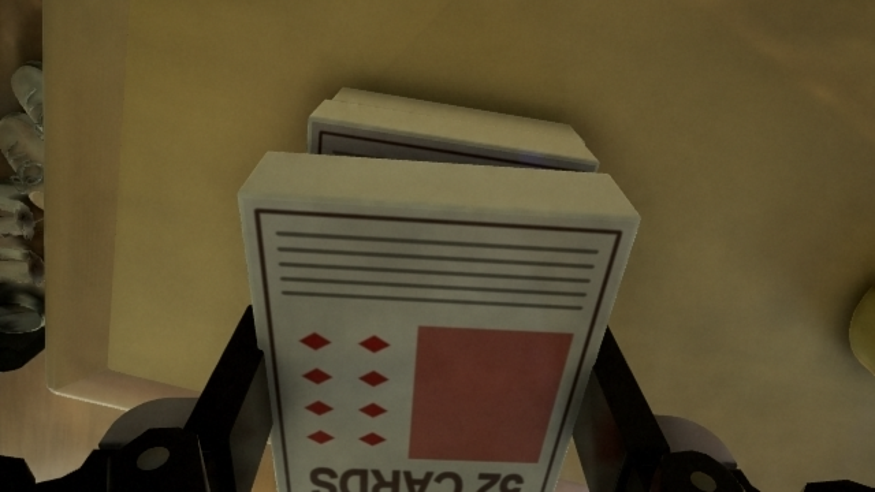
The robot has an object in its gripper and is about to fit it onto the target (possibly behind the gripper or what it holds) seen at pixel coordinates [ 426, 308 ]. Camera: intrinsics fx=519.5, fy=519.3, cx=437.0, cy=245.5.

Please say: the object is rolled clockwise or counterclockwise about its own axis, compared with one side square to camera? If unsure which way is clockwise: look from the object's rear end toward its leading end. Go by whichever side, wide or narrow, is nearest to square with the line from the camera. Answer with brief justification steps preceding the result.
Across its leading end, its midline runs from (284, 335) to (562, 348)
Square to the camera, that would run from (285, 341) to (564, 341)
So it's rolled about 4° clockwise
Final answer: clockwise
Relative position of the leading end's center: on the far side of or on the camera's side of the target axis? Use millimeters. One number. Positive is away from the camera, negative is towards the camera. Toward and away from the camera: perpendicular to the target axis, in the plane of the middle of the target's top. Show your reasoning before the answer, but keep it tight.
Leading end at (425, 341), target at (426, 308)
Gap along the axis ≈ 13.9 mm
Pushed straight on, it lands at (426, 308)
Its miss has a component of 0.8 px towards the camera
Scale that way ≈ 3.23 px/mm
Offset = 0.8 / 3.23 = 0.2 mm
Final answer: -0.2
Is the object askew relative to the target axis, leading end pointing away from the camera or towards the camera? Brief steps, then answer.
If it were straight, the object would be seen about 38° from end-on
It's seen about 42° from end-on
Its rear end leans 42 - 38 = 4° away from the camera, so its leading end points towards the camera
Final answer: towards
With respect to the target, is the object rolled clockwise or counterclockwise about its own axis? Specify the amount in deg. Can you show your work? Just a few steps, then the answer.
Across its leading end, its midline runs from (284, 335) to (562, 348)
Matched to the target, that would run from (283, 326) to (560, 356)
So it's rolled about 5° counterclockwise
Final answer: 5° counterclockwise
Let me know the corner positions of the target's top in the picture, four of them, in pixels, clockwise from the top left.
(305, 113), (603, 160), (512, 446), (292, 421)
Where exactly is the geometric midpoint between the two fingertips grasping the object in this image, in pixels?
(425, 331)
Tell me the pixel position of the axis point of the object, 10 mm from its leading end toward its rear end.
(425, 372)
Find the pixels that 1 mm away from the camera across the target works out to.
3.2
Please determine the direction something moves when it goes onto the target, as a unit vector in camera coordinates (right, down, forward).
[0.00, -0.46, 0.89]
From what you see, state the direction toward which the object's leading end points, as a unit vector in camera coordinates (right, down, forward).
[-0.02, -0.52, 0.85]
